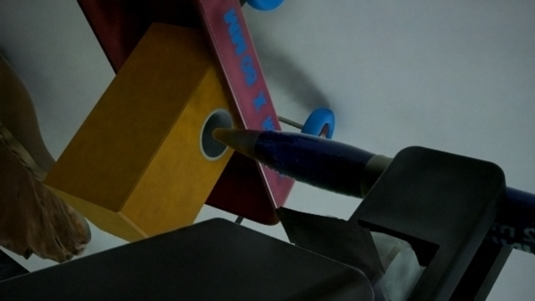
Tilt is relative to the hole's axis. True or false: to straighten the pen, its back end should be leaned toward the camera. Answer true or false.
false

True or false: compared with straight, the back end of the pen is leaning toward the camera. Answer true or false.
true

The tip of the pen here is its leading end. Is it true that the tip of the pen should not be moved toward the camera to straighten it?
No

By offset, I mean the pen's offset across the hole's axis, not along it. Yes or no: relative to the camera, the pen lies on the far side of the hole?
No

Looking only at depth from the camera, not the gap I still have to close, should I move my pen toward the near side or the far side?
Toward the far side.

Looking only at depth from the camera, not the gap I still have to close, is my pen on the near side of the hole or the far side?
It's on the near side.
